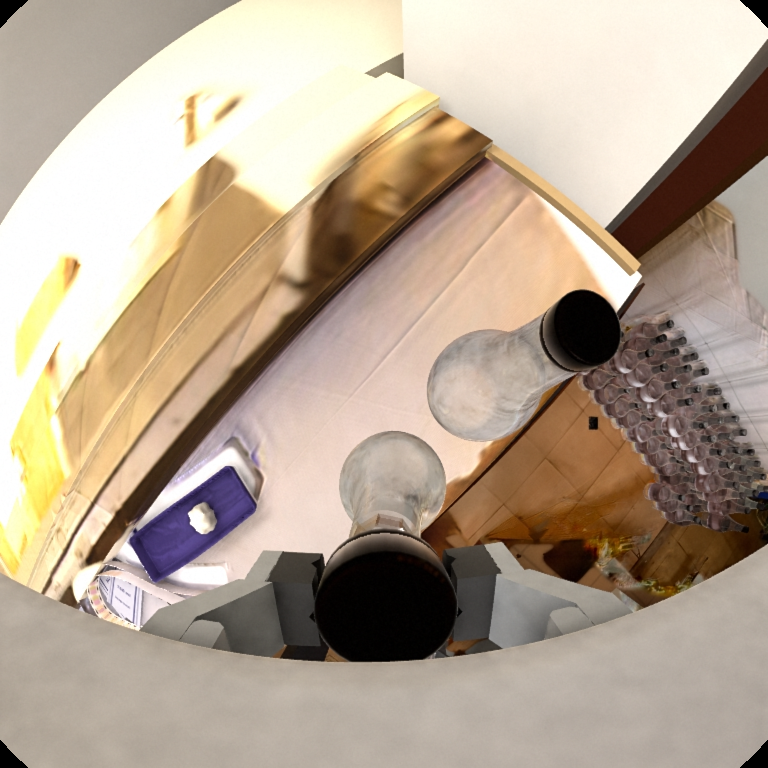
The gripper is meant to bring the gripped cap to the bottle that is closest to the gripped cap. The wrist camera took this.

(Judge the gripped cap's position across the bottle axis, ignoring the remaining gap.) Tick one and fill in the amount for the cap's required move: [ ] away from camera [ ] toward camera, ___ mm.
Away from camera, 7 mm
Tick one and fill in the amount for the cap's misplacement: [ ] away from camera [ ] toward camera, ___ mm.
Toward camera, 7 mm
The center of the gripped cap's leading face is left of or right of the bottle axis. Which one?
Right
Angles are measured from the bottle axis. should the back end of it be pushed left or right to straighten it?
left
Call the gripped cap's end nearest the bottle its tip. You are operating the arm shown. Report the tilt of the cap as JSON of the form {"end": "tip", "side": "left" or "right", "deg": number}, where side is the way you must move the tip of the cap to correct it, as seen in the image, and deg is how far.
{"end": "tip", "side": "right", "deg": 5}
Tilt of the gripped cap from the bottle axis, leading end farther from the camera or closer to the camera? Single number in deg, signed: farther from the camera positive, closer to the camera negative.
0
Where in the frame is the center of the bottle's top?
(382,555)
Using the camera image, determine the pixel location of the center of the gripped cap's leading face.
(384,583)
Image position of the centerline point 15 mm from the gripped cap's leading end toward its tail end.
(386,613)
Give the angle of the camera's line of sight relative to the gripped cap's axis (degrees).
26°
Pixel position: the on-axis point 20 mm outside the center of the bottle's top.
(378,577)
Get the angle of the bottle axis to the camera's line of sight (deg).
21°
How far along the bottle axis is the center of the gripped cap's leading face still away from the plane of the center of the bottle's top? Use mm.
38 mm
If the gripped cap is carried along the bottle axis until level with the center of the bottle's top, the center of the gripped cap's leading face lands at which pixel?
(390,538)
